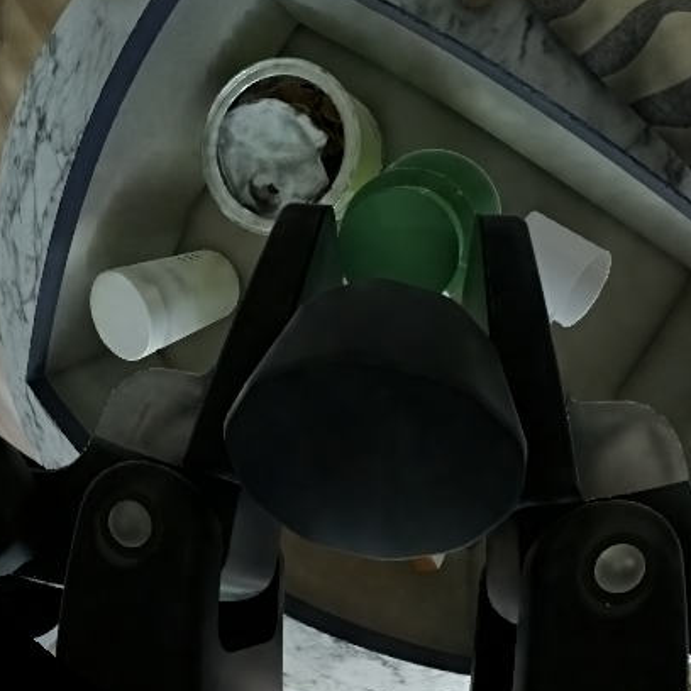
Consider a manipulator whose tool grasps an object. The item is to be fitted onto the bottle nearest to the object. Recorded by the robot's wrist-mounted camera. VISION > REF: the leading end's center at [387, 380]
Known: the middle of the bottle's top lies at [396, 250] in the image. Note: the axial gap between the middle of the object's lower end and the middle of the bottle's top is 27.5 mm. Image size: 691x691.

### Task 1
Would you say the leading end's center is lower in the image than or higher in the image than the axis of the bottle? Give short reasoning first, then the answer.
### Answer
Leading end at [387, 380], bottle at [396, 250]
Gap along the axis ≈ 27.5 mm
Pushed straight on, it lands at [417, 307]
Its miss has a component of 56.6 px down in the image
Scale that way ≈ 6.06 px/mm
Offset = 56.6 / 6.06 = 9.3 mm
=> Lower
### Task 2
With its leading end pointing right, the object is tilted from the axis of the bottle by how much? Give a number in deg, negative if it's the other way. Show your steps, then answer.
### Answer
Leading end at [387, 380]
10 mm back along its center line: [375, 445]
If it were straight, that would be at [365, 431]
The difference has a component of 9.0 px right
At about 12.43 px/mm, that's 9.0 / 12.43 = 0.7 mm
Its tail end leans asin(0.7 / 10) = 4° that way, so its leading end points left
=> -4
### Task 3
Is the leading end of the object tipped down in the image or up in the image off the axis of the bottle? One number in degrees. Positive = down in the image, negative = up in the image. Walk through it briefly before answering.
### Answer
Leading end at [387, 380]
10 mm back along its center line: [375, 445]
If it were straight, that would be at [365, 431]
The difference has a component of 14.3 px down in the image
At about 9.94 px/mm, that's 14.3 / 9.94 = 1.4 mm
Its tail end leans asin(1.4 / 10) = 8° that way, so its leading end points up in the image
=> -8
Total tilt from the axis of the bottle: 9°
